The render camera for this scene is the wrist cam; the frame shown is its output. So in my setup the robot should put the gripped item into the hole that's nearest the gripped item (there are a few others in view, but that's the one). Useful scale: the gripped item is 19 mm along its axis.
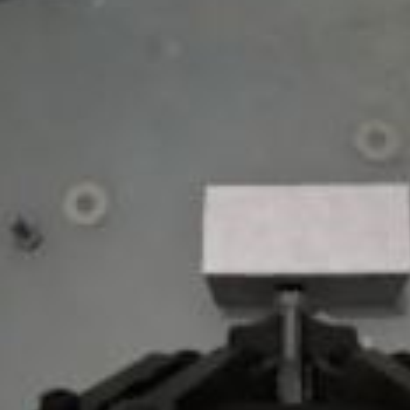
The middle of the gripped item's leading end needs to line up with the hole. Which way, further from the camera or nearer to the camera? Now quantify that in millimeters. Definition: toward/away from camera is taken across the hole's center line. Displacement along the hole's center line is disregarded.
Hard to tell from this view: probably between 19.0 mm nearer and 1.0 mm nearer. A closer look or another angle would help.
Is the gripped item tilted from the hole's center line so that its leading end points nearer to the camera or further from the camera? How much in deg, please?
0°
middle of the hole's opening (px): [290, 287]
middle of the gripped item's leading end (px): [290, 295]
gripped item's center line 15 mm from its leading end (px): [290, 344]
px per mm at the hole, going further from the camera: 0.8
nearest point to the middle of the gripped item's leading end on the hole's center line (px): [290, 291]
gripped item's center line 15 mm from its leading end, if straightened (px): [290, 344]
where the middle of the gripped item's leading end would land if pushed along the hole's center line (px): [290, 291]
